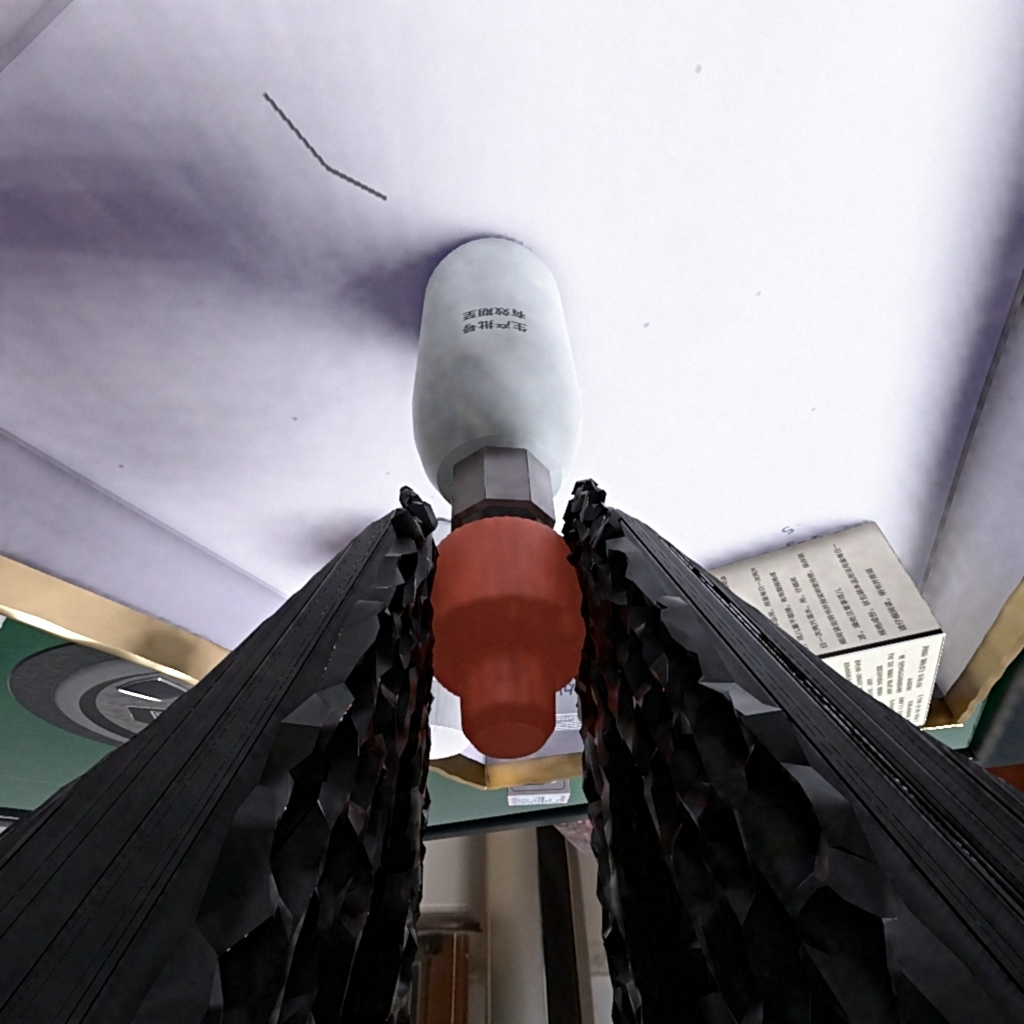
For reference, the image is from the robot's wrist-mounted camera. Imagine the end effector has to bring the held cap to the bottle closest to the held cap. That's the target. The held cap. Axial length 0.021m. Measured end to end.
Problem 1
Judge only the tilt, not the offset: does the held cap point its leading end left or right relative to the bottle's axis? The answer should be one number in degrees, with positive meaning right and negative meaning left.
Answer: 0
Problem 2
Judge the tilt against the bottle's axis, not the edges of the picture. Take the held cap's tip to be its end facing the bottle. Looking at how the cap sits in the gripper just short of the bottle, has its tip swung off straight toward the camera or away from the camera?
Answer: Its tip has swung 12° away from the camera.
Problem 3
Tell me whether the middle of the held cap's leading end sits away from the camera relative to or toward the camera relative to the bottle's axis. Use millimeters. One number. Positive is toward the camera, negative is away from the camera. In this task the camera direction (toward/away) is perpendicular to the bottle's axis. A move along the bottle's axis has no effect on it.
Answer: -0.2
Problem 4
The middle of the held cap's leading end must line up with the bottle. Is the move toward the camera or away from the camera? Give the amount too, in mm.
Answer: Toward, 0.2 mm
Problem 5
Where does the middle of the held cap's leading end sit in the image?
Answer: (503, 575)
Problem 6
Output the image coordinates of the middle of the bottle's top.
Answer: (501, 532)
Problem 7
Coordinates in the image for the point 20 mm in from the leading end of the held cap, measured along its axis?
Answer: (508, 730)
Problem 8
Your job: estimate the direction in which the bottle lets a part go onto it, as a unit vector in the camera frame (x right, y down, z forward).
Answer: [-0.03, -0.77, 0.63]
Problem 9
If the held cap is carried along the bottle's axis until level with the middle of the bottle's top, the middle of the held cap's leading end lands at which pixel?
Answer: (502, 533)
